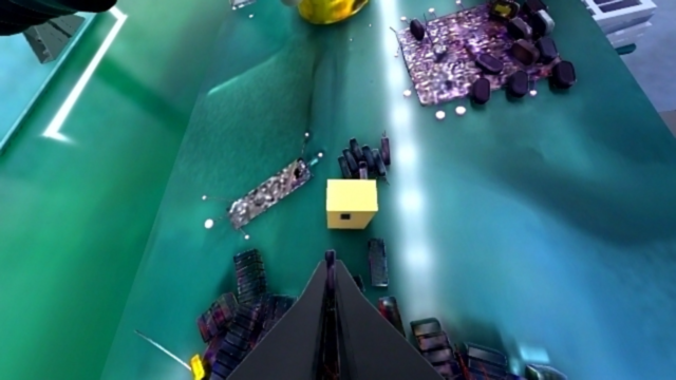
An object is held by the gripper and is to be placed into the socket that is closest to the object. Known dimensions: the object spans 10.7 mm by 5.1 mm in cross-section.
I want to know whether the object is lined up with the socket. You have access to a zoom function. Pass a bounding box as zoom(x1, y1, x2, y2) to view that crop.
zoom(260, 200, 410, 350)
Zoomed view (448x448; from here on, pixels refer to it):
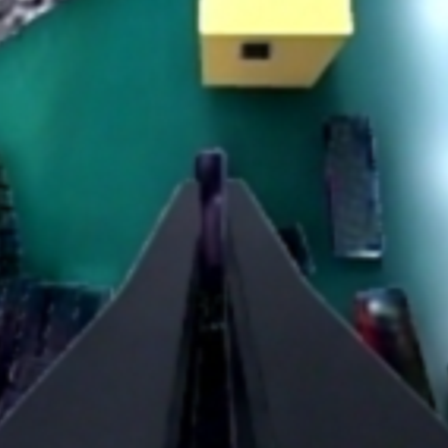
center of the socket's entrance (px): (256, 51)
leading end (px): (211, 150)
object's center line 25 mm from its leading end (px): (211, 314)
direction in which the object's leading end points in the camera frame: [-0.02, -0.93, 0.37]
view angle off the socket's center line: 75°
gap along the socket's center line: 17.6 mm
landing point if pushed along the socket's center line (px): (212, 50)
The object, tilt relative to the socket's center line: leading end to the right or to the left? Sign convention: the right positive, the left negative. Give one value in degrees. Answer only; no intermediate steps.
-1
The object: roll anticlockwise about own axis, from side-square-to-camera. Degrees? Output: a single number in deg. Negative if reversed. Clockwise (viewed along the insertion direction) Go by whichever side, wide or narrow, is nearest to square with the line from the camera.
+1
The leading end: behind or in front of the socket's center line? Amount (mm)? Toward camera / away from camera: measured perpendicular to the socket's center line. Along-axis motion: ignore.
Hard to tell from this view: probably between 2.0 mm in front and 8.0 mm behind. I'd look again from closer, or from another side.
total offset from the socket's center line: 7.9 mm
